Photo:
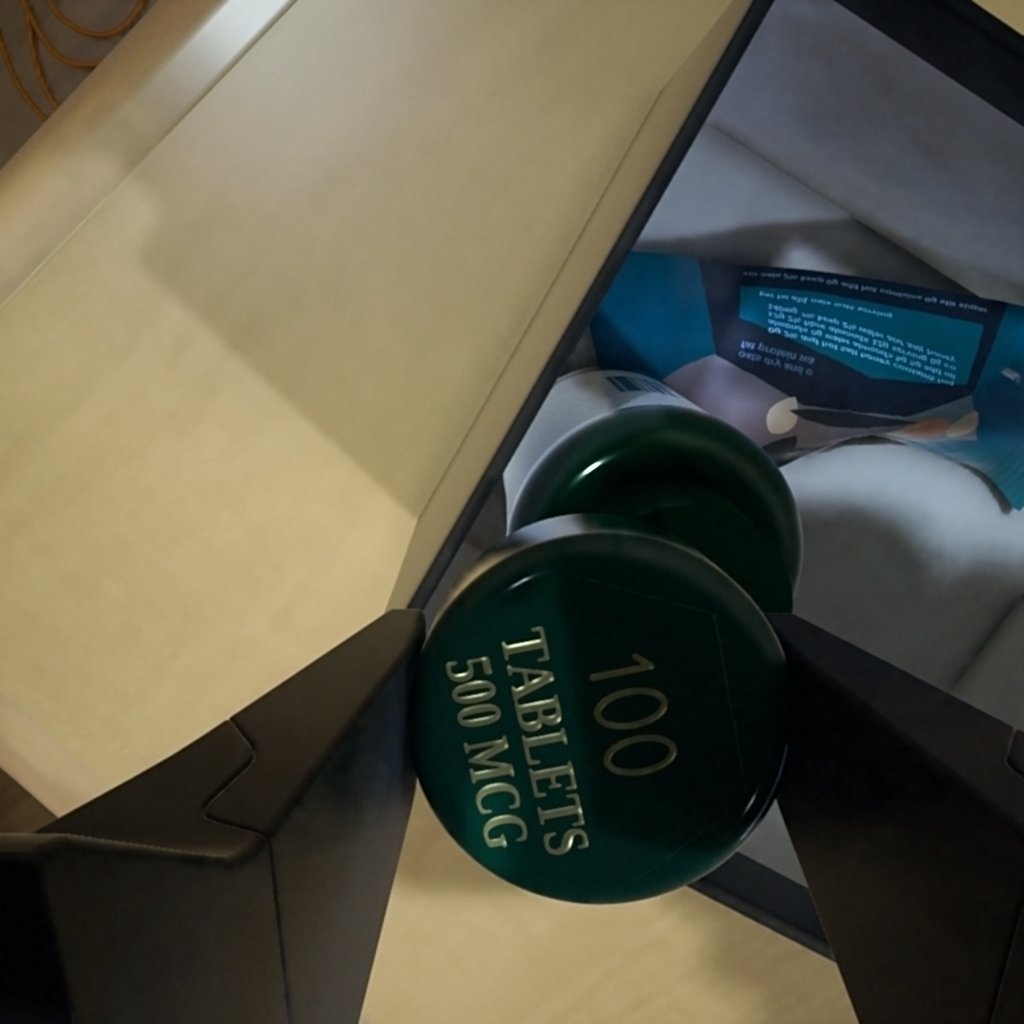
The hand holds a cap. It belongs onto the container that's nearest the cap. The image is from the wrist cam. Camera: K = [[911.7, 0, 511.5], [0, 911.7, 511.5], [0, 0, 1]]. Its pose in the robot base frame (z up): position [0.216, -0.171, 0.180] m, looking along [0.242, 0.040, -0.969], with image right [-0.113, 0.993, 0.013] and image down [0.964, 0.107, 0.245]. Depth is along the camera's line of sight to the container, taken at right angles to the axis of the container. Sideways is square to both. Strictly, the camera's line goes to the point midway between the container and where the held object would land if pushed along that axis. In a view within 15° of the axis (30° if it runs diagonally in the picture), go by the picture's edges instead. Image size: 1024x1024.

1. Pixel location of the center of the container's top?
[684, 610]
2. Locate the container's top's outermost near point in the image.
[647, 512]
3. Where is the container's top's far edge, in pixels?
[719, 703]
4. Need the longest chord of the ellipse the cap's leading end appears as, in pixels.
329
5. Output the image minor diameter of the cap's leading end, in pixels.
315
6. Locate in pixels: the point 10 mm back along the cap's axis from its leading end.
[596, 703]
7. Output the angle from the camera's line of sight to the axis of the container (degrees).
23
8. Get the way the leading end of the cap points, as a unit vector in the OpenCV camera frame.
[0.01, -0.14, 0.99]
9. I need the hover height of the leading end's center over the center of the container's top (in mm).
21.1
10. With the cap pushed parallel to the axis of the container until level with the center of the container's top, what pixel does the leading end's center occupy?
[575, 612]
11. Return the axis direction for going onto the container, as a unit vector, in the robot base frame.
[0.00, 0.00, -1.00]
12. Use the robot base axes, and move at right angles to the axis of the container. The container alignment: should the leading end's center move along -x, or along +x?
-x
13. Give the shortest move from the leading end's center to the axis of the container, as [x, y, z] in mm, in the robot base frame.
[-2.1, 15.5, 0.0]
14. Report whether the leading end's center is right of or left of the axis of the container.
Left
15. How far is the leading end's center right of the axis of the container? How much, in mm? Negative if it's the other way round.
-14.6
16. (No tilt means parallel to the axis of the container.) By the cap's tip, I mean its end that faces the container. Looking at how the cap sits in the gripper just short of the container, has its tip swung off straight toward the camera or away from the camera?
Its tip has swung 6° away from the camera.
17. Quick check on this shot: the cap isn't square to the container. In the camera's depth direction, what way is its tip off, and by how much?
Away from the camera, 6°
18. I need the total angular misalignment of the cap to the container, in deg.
6
